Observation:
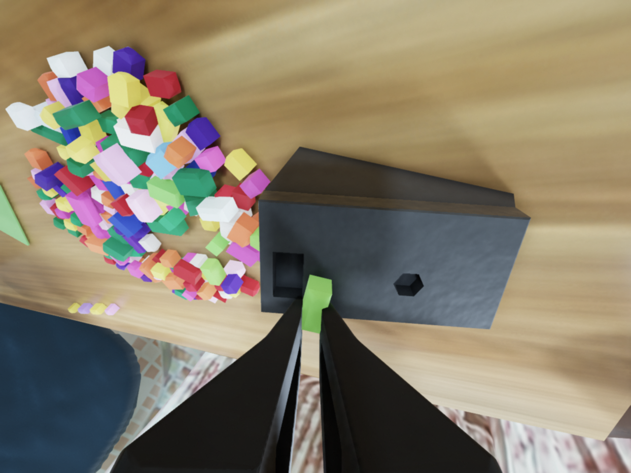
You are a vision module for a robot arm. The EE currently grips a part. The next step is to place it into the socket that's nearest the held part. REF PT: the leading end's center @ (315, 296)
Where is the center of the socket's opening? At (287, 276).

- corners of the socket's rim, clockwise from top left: (272, 251), (303, 254), (301, 298), (272, 296)
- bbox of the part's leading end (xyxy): [299, 274, 331, 317]
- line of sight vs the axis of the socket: 33°
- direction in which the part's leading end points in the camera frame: [0.04, -0.36, 0.93]
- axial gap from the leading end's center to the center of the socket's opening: 2.8 mm
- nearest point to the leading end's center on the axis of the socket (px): (286, 280)
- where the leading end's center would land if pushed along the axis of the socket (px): (315, 291)
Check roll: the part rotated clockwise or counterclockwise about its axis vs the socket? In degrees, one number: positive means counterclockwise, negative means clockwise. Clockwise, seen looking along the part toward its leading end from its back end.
-11
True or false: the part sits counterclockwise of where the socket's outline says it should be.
False.
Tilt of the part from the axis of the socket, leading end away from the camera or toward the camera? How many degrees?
away, 4°
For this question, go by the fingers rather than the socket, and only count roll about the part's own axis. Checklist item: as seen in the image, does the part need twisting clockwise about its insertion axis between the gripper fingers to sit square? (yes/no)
No
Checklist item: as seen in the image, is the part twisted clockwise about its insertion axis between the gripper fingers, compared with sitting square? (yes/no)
Yes
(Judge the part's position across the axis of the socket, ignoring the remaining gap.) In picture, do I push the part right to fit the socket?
No
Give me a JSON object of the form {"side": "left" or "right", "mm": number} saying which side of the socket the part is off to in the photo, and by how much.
{"side": "right", "mm": 10.9}
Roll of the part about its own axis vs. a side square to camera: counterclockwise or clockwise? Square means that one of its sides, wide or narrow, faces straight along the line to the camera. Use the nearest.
clockwise
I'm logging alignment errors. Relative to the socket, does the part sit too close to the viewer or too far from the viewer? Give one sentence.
It sits too far from the viewer.
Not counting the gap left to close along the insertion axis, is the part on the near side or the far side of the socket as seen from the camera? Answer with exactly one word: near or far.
far
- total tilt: 4°
